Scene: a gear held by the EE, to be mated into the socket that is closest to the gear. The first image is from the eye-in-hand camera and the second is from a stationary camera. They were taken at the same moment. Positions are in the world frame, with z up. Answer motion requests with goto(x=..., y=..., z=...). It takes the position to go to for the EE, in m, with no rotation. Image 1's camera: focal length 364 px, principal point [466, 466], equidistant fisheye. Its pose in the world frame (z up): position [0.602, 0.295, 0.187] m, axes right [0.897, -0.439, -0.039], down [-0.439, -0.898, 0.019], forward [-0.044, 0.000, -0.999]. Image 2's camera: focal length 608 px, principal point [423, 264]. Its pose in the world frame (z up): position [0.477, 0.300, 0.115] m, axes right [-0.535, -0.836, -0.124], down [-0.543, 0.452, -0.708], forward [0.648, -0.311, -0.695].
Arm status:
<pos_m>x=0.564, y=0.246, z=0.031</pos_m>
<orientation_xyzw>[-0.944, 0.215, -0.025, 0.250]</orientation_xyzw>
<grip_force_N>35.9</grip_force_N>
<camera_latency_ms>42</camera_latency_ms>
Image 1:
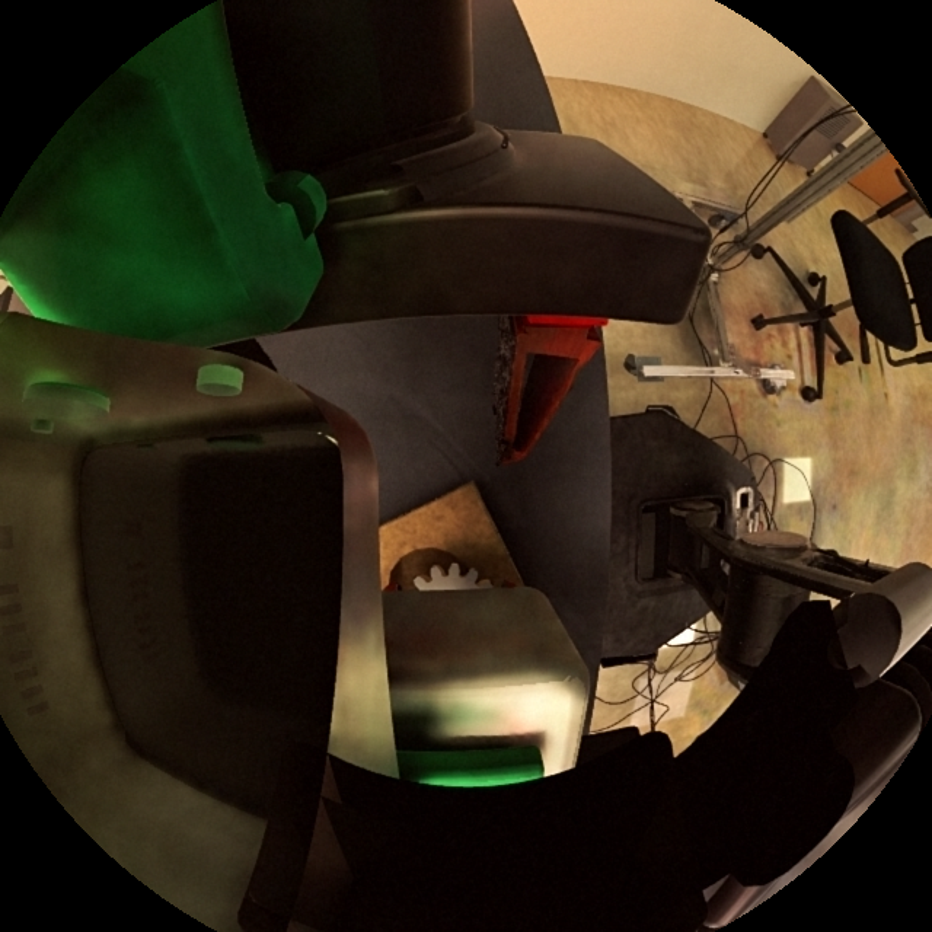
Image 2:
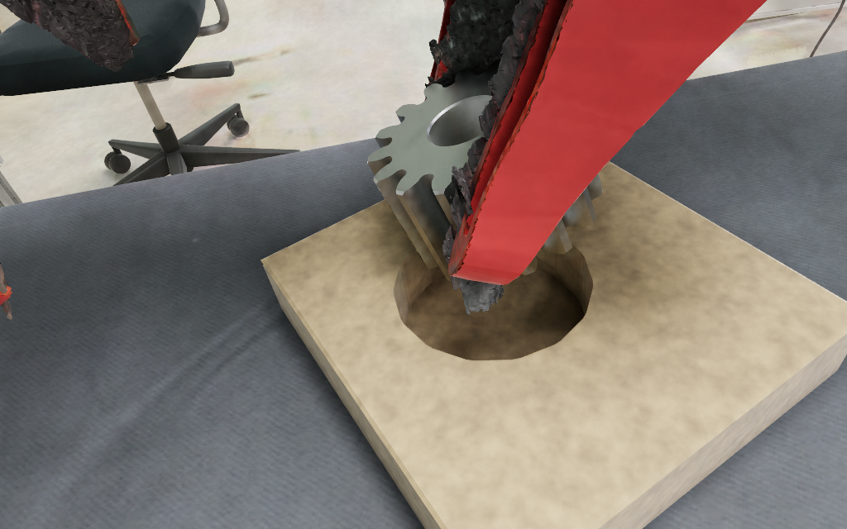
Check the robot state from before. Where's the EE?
x=0.564, y=0.246, z=0.031
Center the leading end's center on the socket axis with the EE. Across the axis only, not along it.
goto(x=0.556, y=0.256, z=0.031)
